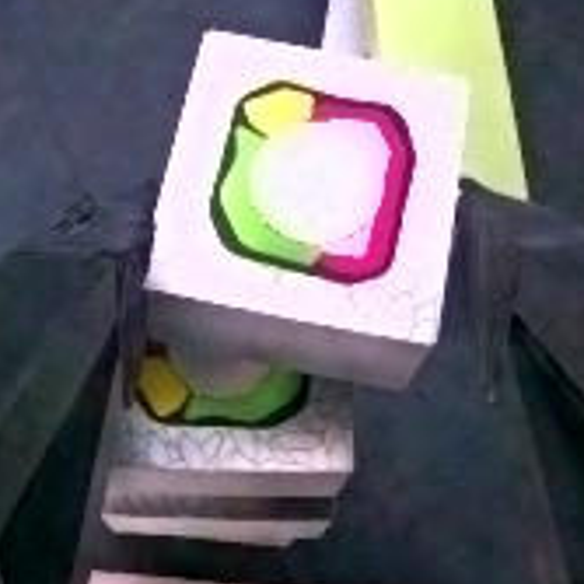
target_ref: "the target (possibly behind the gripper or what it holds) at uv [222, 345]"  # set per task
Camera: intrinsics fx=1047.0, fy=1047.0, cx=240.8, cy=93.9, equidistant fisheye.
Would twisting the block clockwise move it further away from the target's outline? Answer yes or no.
Yes
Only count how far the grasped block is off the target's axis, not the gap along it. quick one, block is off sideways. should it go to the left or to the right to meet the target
to the left
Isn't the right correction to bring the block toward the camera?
Yes
